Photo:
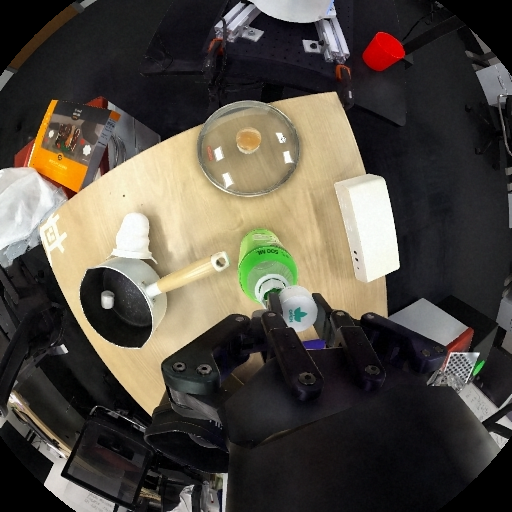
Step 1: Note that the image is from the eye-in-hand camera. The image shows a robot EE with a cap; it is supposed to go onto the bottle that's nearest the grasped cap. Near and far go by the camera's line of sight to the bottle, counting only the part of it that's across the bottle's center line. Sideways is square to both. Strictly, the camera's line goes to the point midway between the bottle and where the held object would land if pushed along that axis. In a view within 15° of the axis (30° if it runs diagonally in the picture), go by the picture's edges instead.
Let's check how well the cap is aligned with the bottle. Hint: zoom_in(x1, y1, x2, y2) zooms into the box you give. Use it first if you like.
zoom_in(240, 230, 340, 330)
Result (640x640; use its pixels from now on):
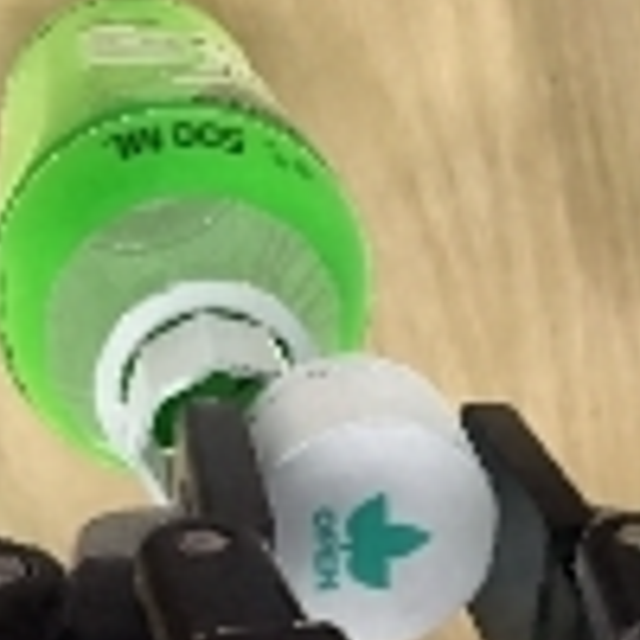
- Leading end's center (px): (344, 466)
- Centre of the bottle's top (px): (224, 447)
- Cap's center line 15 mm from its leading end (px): (363, 520)
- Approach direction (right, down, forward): [-0.04, -0.25, 0.97]
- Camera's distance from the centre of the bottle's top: 17.9 cm
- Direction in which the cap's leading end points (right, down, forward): [0.01, -0.22, 0.98]
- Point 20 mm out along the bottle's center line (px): (245, 522)
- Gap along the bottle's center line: 9.2 mm
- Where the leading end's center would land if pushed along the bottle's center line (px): (330, 434)
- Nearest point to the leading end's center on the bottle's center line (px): (233, 480)
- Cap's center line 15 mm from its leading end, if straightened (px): (369, 524)
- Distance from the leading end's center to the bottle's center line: 13.9 mm
